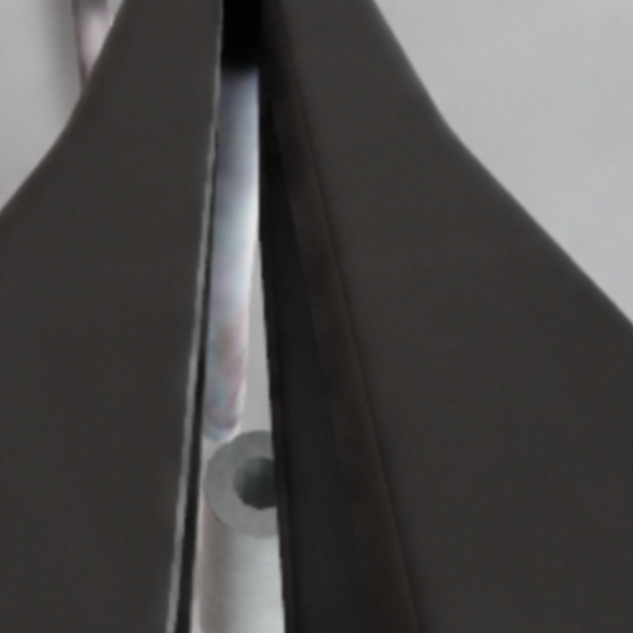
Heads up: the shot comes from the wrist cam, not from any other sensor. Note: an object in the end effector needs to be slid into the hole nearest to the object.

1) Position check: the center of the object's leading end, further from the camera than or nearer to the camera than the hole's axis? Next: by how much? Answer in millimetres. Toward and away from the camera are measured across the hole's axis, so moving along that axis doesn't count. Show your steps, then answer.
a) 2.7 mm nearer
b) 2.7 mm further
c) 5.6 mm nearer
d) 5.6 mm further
Leading end at (219, 424), hole at (261, 482)
Gap along the axis ≈ 2.1 mm
Pushed straight in, it lands at (219, 433)
Its miss has a component of 45.8 px further from the camera
Scale that way ≈ 8.23 px/mm
Offset = 45.8 / 8.23 = 5.6 mm
Answer: d
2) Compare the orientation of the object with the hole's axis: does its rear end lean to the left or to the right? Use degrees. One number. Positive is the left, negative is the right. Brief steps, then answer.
Leading end at (219, 424)
50 mm back along its center line: (225, 166)
If it were straight, that would be at (233, 170)
The difference has a component of 8.0 px to the left
At about 11.6 px/mm, that's 8.0 / 11.6 = 0.7 mm
Its rear end leans asin(0.7 / 50) = 1° that way, so its leading end points to the right
Answer: 1
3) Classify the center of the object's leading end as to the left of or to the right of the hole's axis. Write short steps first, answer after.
Leading end at (219, 424), hole at (261, 482)
Gap along the axis ≈ 2.1 mm
Pushed straight in, it lands at (219, 433)
Its miss has a component of 46.7 px to the left
Scale that way ≈ 8.89 px/mm
Offset = 46.7 / 8.89 = 5.3 mm
Answer: left
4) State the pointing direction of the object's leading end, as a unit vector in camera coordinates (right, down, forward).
[0.01, 0.59, 0.81]
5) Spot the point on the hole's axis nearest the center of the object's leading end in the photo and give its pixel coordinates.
(262, 475)
